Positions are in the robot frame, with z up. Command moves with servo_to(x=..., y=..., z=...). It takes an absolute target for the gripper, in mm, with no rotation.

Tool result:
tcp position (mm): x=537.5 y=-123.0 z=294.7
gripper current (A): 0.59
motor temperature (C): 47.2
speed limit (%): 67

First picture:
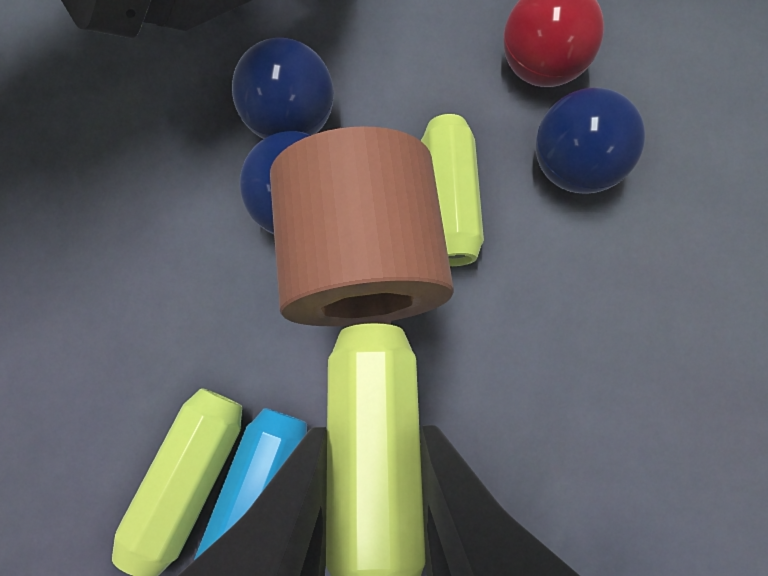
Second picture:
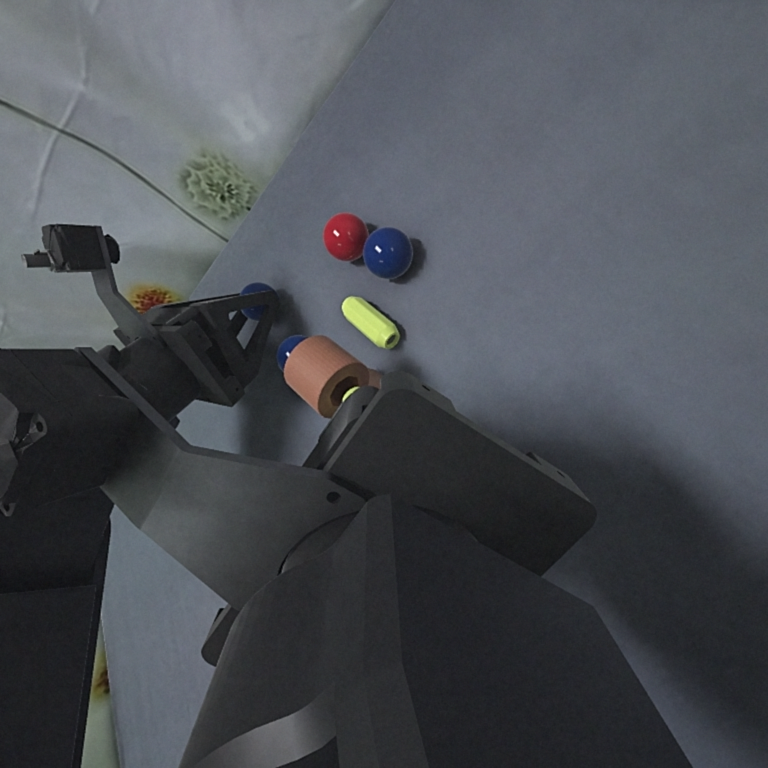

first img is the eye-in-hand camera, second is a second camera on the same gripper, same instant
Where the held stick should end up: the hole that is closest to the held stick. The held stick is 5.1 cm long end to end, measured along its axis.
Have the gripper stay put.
servo_to(x=537.5, y=-123.0, z=294.7)
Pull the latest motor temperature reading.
47.2 C
